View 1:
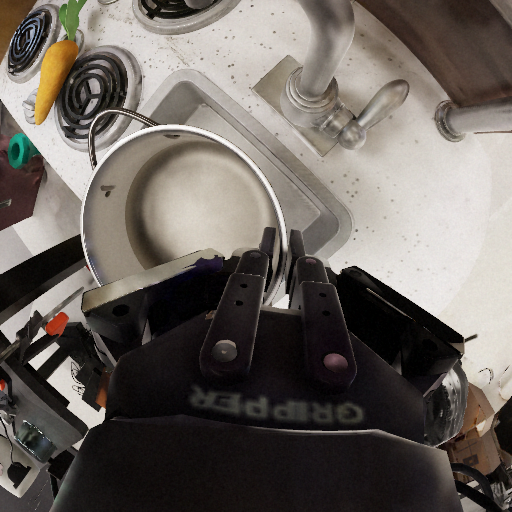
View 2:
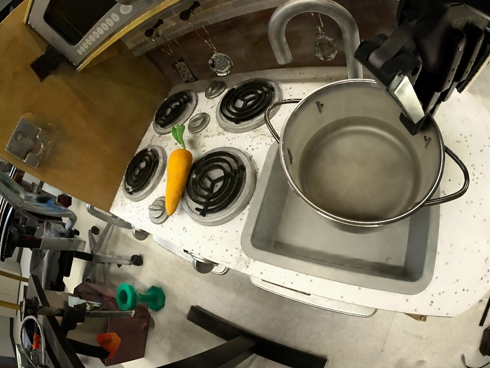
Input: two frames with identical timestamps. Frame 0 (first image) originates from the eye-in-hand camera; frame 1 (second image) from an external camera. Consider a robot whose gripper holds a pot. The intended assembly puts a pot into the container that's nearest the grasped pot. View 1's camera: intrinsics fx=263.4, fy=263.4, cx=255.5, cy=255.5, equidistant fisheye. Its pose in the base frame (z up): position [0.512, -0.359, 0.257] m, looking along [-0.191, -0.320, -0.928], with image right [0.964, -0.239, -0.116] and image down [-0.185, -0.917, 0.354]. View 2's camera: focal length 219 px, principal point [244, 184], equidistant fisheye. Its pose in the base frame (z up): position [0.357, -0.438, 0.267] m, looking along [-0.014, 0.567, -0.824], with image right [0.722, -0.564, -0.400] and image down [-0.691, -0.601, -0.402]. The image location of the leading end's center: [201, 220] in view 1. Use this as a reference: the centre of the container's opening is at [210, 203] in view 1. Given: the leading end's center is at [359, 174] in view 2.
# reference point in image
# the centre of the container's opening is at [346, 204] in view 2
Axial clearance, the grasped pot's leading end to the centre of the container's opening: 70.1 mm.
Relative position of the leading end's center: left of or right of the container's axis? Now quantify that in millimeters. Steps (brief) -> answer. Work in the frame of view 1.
Leading end at [201, 220], container at [210, 203]
Gap along the axis ≈ 70.1 mm
Pushed straight in, it lands at [223, 204]
Its miss has a component of 12.9 px right
Scale that way ≈ 0.95 px/mm
Offset = 12.9 / 0.95 = 13.6 mm
So: right, 13.6 mm

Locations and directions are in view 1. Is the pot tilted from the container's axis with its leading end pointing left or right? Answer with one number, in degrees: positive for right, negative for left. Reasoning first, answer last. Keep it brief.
Leading end at [201, 220]
50 mm back along its center line: [174, 239]
If it were straight, that would be at [175, 240]
The difference has a component of 0.5 px left
At about 1.55 px/mm, that's 0.5 / 1.55 = 0.3 mm
Its tail end leans asin(0.3 / 50) = 0° that way
So: 0

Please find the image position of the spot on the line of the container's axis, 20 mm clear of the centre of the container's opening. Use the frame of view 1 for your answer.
[204, 206]

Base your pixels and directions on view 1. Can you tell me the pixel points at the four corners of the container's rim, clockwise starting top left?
[183, 75], [345, 227], [239, 318], [101, 189]

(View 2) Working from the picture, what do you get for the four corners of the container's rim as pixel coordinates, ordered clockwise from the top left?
[279, 143], [430, 160], [421, 283], [247, 246]

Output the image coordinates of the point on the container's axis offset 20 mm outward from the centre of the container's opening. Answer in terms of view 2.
[347, 198]

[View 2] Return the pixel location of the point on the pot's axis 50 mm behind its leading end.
[362, 145]

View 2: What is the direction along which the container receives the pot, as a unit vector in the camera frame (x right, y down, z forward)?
[0.40, 0.40, 0.82]

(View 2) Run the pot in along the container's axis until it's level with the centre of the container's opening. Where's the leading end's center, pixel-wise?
[355, 199]
